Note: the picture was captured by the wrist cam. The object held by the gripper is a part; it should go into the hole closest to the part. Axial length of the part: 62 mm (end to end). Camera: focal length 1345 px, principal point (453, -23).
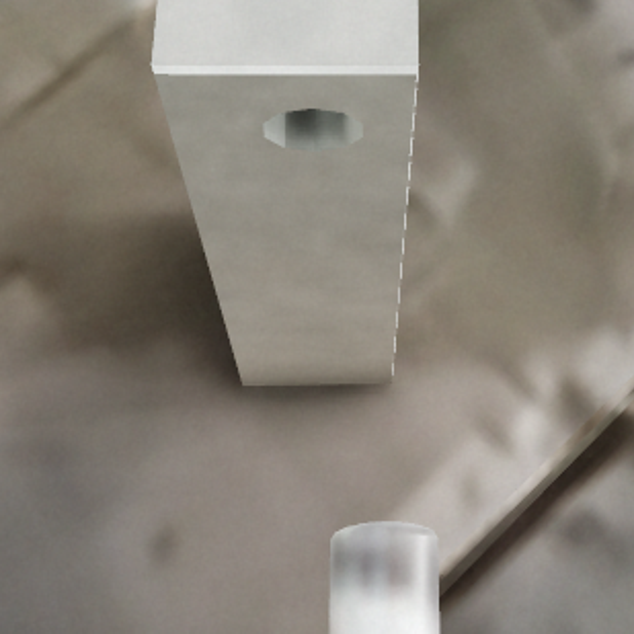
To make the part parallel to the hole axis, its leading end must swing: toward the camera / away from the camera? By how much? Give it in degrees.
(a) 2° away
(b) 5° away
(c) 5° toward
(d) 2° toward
b
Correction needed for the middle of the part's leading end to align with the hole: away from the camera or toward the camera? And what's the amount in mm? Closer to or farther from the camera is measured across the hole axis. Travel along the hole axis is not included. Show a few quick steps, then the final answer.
Leading end at (383, 522), hole at (313, 130)
Gap along the axis ≈ 27.6 mm
Pushed straight in, it lands at (382, 97)
Its miss has a component of 34.1 px toward the camera
Scale that way ≈ 6.06 px/mm
Offset = 34.1 / 6.06 = 5.6 mm
=> away, 5.6 mm
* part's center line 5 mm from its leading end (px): (384, 616)
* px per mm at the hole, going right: 13.9
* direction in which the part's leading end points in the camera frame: [-0.02, -0.90, 0.44]
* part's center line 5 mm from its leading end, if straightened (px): (384, 616)
